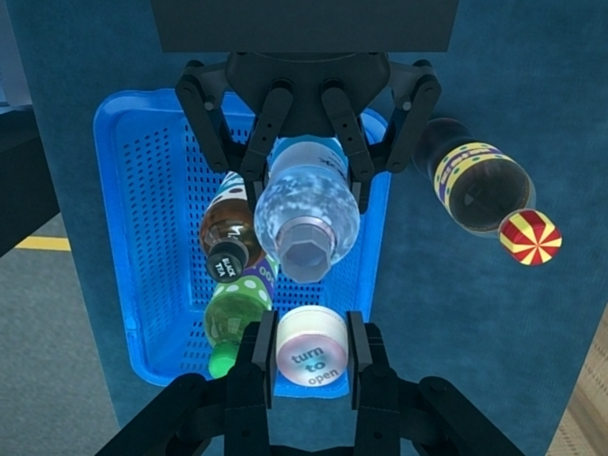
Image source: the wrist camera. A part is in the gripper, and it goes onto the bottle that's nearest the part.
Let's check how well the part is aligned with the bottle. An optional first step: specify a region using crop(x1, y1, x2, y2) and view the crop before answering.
crop(180, 200, 390, 410)
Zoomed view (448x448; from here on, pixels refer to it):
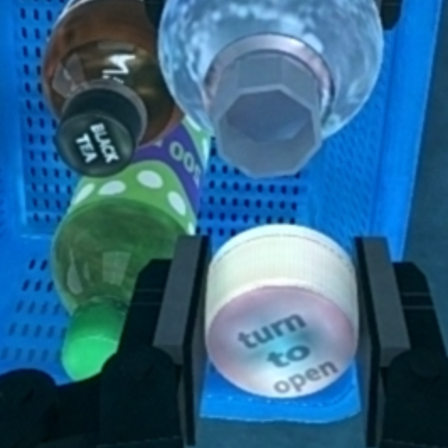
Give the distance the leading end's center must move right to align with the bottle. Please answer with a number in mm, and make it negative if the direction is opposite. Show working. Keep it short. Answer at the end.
Leading end at (281, 285), bottle at (267, 132)
Gap along the axis ≈ 29.1 mm
Pushed straight on, it lands at (281, 202)
Its miss has a component of 15.8 px right
Scale that way ≈ 4.35 px/mm
Offset = 15.8 / 4.35 = 3.6 mm
Answer: -3.6
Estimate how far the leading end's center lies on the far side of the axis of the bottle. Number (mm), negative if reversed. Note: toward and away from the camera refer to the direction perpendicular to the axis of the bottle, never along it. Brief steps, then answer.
Leading end at (281, 285), bottle at (267, 132)
Gap along the axis ≈ 29.1 mm
Pushed straight on, it lands at (281, 202)
Its miss has a component of 69.4 px farther from the camera
Scale that way ≈ 3.68 px/mm
Offset = 69.4 / 3.68 = 18.9 mm
Answer: 18.9
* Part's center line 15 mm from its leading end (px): (281, 337)
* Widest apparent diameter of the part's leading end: 151 px
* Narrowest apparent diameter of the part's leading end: 119 px
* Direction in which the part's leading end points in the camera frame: [0.02, -0.44, 0.90]
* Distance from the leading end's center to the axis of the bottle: 19.2 mm
